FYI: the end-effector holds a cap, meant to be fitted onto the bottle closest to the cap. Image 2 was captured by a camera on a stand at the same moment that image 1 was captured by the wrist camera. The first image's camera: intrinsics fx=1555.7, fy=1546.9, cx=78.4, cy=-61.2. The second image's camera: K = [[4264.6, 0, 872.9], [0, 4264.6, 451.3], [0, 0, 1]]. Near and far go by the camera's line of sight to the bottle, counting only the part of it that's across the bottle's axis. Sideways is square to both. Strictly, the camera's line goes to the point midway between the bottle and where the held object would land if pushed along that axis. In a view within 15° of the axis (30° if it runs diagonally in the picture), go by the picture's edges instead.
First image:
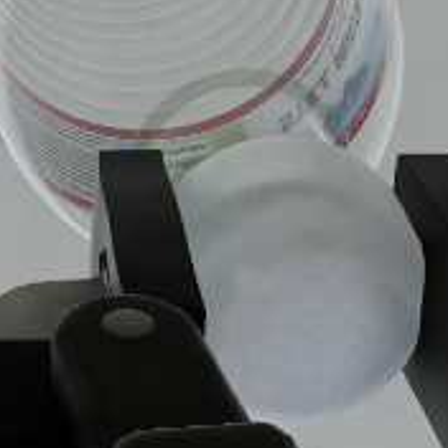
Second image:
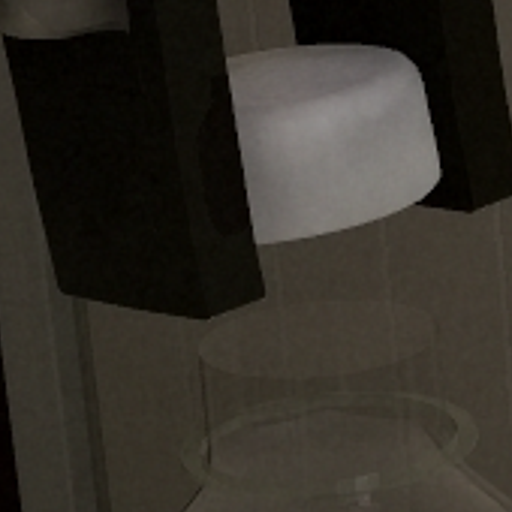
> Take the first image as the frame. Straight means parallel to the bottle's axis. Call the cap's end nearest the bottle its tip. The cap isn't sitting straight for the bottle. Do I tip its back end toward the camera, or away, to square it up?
Away
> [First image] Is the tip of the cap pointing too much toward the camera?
No
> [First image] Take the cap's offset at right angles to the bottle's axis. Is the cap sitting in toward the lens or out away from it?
in
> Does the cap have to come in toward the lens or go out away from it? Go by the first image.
out
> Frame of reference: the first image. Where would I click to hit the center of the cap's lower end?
(277, 257)
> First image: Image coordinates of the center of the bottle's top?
(255, 215)
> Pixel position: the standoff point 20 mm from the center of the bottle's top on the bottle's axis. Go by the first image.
(293, 308)
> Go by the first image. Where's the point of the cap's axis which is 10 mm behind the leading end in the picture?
(295, 300)
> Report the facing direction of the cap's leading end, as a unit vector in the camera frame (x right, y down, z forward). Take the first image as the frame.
[-0.05, -0.24, 0.97]
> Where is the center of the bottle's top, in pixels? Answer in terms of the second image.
(319, 338)
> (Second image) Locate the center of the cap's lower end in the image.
(288, 201)
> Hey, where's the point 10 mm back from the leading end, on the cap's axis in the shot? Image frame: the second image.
(269, 97)
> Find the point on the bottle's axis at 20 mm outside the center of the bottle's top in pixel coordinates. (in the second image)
(298, 131)
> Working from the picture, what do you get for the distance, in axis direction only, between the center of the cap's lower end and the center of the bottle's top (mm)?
13.0 mm
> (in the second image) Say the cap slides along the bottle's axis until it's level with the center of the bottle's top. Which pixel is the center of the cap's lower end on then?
(302, 335)
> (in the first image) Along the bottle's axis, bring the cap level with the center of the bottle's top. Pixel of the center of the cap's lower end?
(254, 200)
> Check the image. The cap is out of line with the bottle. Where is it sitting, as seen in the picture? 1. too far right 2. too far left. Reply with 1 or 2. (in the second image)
2
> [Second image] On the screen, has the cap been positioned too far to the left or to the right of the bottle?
It has been positioned too far to the left.
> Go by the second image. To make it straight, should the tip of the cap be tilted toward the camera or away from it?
The tip should be tilted 2° away from the camera.
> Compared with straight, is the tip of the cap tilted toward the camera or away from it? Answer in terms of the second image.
The tip is tilted 2° toward the camera.
